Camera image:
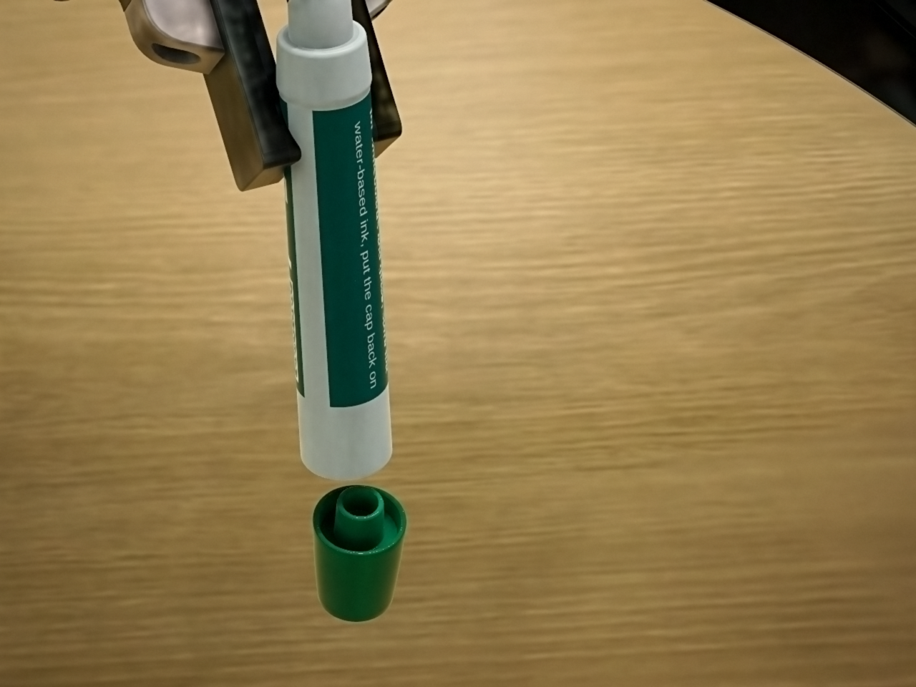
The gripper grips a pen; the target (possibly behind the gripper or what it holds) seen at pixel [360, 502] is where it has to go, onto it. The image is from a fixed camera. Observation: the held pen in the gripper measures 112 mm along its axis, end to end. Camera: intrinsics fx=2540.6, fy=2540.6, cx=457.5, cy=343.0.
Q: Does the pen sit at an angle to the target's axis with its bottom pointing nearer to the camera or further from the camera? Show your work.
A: Bottom at x=346, y=454
50 mm back along its center line: x=333, y=240
If it were straight, that would be at x=354, y=270
The difference has a component of 33.8 px further from the camera
At about 3.66 px/mm, that's 33.8 / 3.66 = 9.2 mm
Its upper end leans asin(9.2 / 50) = 11° that way, so its bottom points nearer to the camera
Answer: Nearer
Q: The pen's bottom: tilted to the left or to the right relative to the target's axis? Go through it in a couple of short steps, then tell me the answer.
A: Bottom at x=346, y=454
50 mm back along its center line: x=333, y=240
If it were straight, that would be at x=354, y=270
The difference has a component of 22.9 px to the left
At about 5.38 px/mm, that's 22.9 / 5.38 = 4.3 mm
Its upper end leans asin(4.3 / 50) = 5° that way, so its bottom points to the right
Answer: Right
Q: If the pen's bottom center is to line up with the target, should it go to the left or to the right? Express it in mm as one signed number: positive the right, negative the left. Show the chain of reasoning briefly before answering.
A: Bottom at x=346, y=454, target at x=360, y=502
Gap along the axis ≈ 4.3 mm
Pushed straight on, it lands at x=346, y=468
Its miss has a component of 16.0 px to the left
Scale that way ≈ 5.04 px/mm
Offset = 16.0 / 5.04 = 3.2 mm
Answer: 3.2
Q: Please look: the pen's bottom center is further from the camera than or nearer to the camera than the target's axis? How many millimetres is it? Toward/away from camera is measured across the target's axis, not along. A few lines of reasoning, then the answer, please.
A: Bottom at x=346, y=454, target at x=360, y=502
Gap along the axis ≈ 4.3 mm
Pushed straight on, it lands at x=346, y=468
Its miss has a component of 32.7 px further from the camera
Scale that way ≈ 3.75 px/mm
Offset = 32.7 / 3.75 = 8.7 mm
Answer: 8.7 mm further
